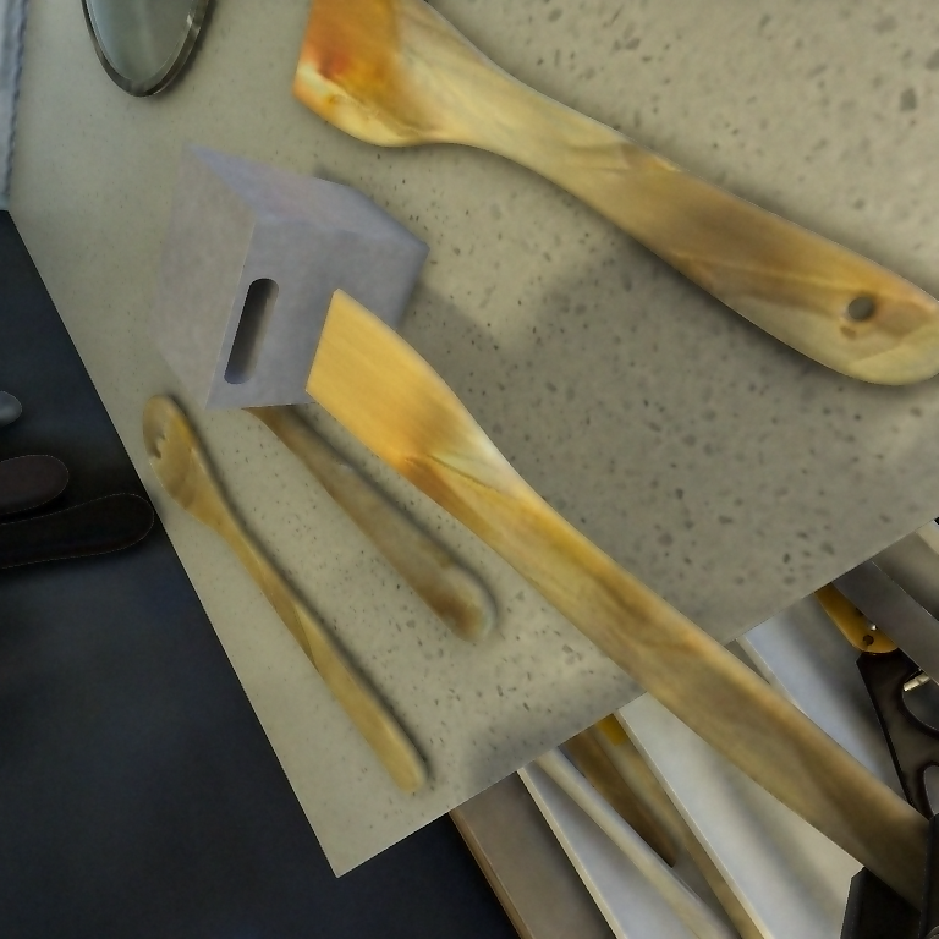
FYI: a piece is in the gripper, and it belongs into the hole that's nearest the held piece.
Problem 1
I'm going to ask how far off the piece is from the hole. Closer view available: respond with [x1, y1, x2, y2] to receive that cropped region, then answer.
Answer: [130, 100, 690, 660]
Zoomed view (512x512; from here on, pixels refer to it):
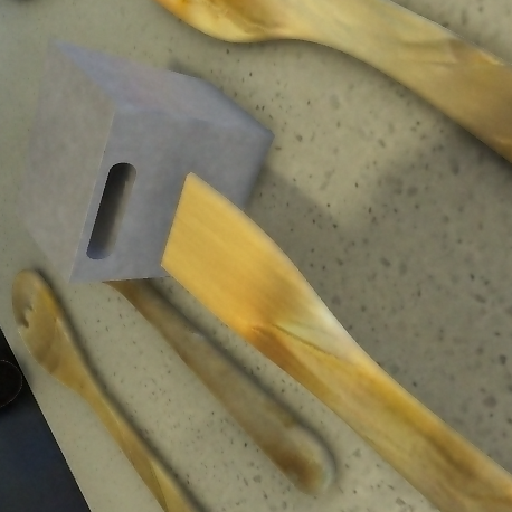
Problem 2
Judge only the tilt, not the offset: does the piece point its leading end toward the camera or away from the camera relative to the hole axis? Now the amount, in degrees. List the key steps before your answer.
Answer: If it were straight, the piece would be seen about 48° from end-on
It's seen about 46° from end-on
Its tail end leans 48 - 46 = 2° toward the camera, so its leading end points away from the camera
Answer: Away, 2 degrees
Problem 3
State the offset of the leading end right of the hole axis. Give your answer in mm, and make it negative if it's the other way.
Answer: 16.1
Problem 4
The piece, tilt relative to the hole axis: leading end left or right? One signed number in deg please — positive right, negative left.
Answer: -5
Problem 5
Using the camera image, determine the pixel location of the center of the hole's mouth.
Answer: (111, 213)
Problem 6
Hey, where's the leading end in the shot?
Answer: (176, 220)
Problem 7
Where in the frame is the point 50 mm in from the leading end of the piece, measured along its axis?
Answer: (266, 295)
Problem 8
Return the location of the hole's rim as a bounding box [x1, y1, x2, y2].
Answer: [86, 162, 136, 259]
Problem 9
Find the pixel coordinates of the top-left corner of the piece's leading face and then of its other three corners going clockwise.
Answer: (184, 171), (196, 172), (169, 264), (157, 265)
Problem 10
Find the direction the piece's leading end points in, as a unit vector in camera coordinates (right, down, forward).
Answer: [-0.69, -0.58, 0.43]
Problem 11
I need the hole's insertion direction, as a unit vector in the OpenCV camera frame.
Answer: [-0.64, -0.65, 0.41]
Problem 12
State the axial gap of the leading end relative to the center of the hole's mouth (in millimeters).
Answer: 21.8 mm
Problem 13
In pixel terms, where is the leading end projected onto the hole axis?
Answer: (140, 247)
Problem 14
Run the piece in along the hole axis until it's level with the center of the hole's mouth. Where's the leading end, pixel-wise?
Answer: (145, 188)
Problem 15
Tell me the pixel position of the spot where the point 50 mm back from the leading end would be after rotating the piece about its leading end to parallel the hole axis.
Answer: (257, 306)
